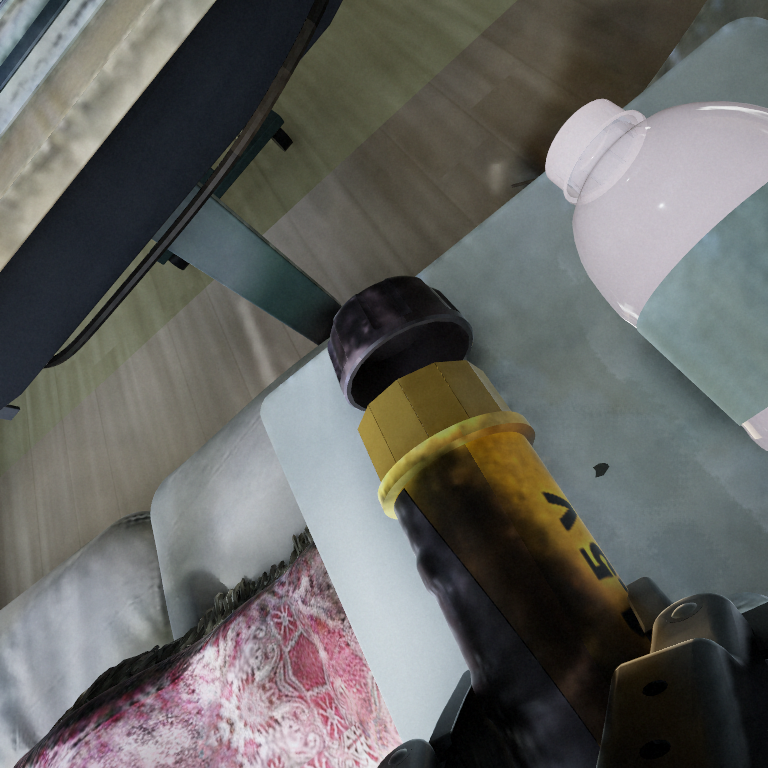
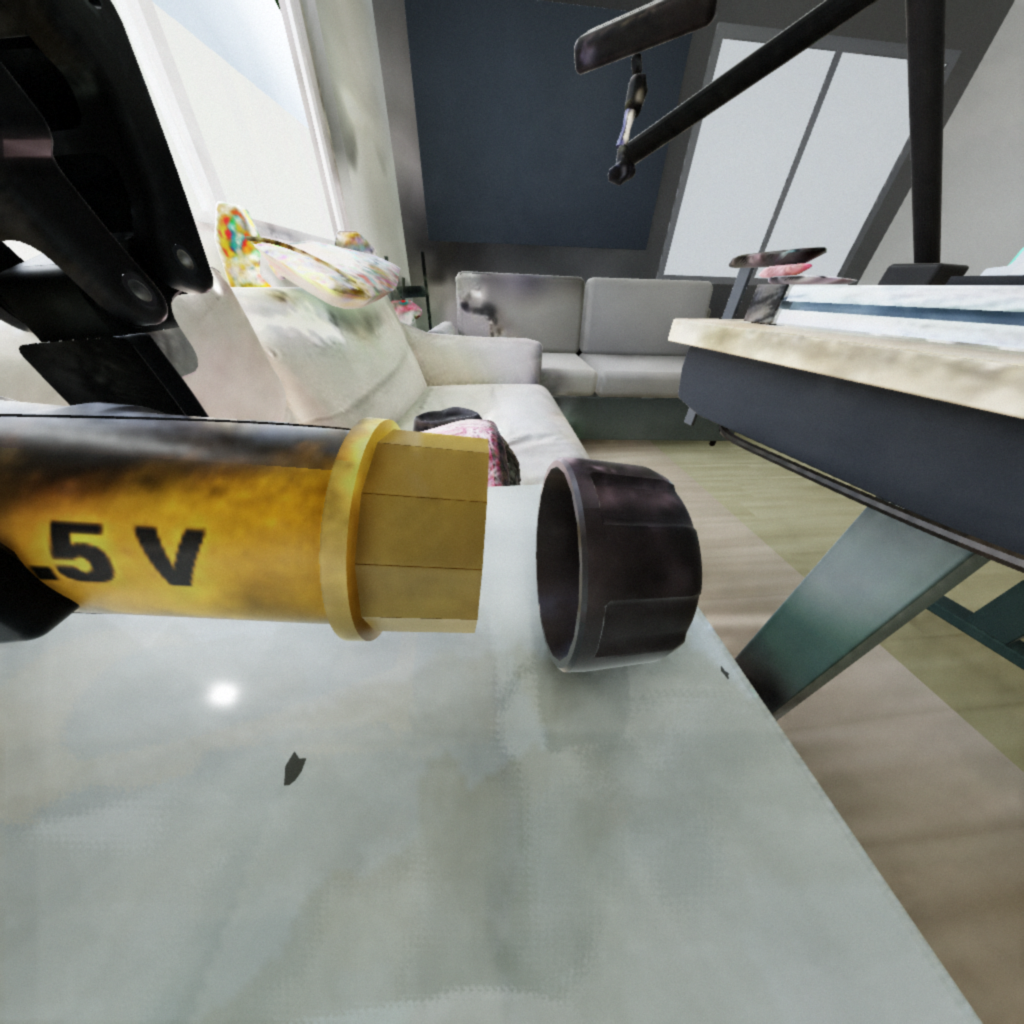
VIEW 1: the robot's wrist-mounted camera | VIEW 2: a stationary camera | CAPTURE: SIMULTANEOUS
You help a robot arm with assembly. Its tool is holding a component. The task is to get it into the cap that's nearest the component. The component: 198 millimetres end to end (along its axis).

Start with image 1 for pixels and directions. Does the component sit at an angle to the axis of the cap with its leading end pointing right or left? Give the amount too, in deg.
Right, 0.6°
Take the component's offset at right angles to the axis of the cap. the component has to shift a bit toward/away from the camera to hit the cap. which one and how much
away, 6 mm
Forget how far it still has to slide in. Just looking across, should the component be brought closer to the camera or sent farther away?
farther away
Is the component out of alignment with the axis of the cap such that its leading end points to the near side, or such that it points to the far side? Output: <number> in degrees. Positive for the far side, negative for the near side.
+4.0
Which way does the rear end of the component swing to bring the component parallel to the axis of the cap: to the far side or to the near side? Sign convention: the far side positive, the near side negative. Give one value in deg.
+4.0
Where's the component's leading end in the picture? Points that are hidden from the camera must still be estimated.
(422, 409)
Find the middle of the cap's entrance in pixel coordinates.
(411, 369)
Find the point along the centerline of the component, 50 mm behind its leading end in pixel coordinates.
(504, 552)
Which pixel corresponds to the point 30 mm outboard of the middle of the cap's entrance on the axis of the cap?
(452, 437)
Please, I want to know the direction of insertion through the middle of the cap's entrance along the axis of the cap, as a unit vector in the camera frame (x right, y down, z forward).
[-0.42, -0.76, 0.50]
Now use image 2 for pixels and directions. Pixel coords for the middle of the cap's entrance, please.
(551, 559)
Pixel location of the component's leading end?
(480, 533)
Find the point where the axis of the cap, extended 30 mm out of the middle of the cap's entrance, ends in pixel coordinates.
(433, 559)
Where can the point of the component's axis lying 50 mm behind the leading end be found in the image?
(260, 520)
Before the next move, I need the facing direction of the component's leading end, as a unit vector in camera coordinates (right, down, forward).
[0.99, 0.07, 0.13]
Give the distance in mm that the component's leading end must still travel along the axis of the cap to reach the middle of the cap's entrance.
18 mm
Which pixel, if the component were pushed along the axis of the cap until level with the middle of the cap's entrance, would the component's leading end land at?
(553, 534)
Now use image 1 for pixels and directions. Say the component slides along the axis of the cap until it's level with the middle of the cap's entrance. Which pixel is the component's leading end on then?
(398, 368)
